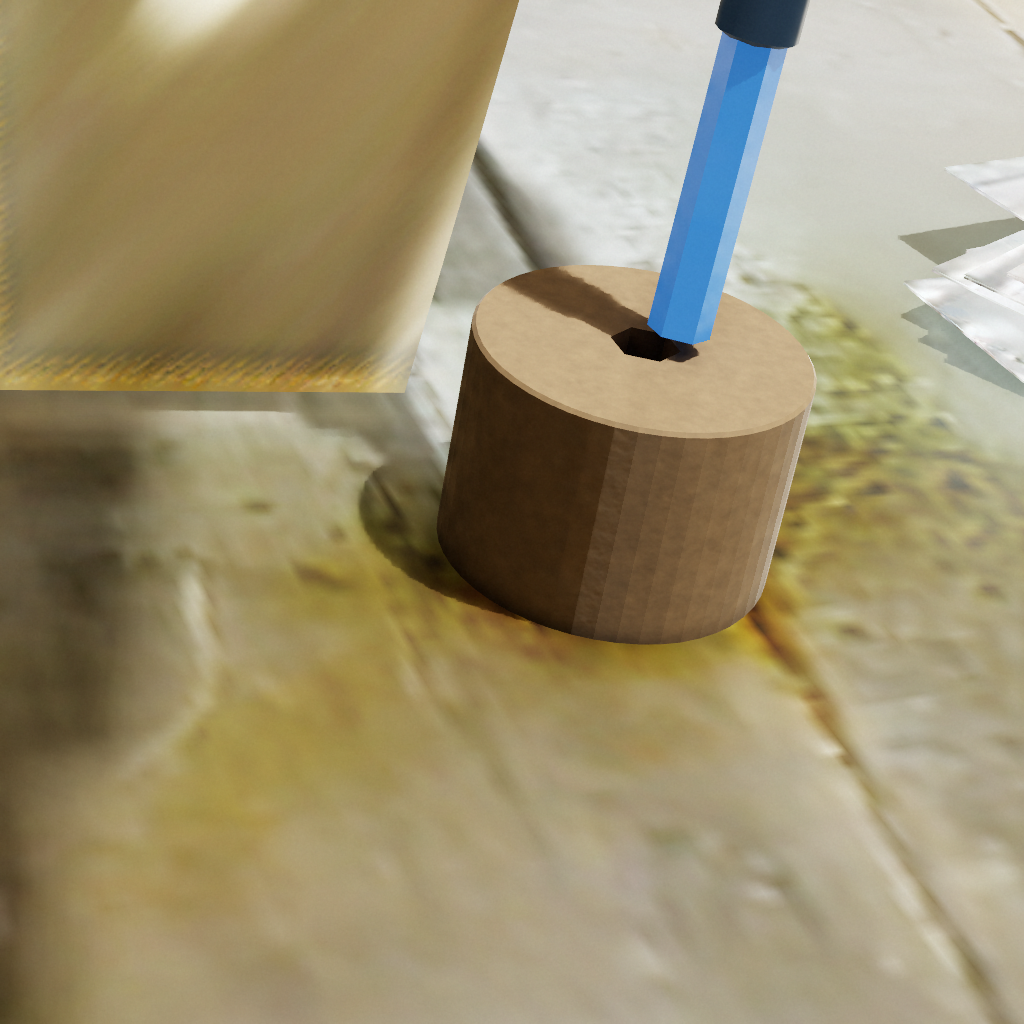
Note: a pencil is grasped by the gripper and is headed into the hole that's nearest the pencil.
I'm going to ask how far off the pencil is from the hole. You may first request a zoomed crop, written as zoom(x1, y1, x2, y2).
zoom(520, 110, 820, 410)
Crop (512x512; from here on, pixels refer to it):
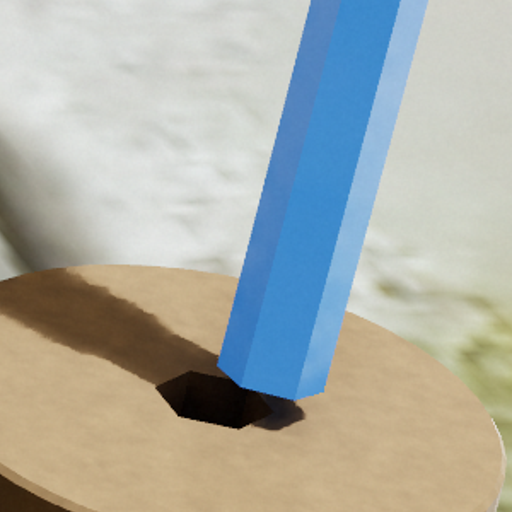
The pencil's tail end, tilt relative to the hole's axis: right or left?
right
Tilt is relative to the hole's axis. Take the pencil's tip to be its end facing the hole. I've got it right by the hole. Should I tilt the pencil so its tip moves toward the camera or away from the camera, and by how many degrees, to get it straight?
Tip away from the camera, 8°
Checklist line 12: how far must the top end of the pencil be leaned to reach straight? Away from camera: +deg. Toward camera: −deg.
-8°
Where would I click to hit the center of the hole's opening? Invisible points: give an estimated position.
(214, 399)
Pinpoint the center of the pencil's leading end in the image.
(270, 378)
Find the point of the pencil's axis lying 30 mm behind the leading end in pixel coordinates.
(357, 45)
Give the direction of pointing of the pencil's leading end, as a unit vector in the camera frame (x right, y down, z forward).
[-0.22, 0.89, 0.39]
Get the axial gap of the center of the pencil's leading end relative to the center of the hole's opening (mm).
3 mm
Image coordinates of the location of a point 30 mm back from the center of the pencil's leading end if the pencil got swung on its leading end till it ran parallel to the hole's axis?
(342, 57)
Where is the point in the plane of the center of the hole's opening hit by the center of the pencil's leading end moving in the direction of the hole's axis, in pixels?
(263, 407)
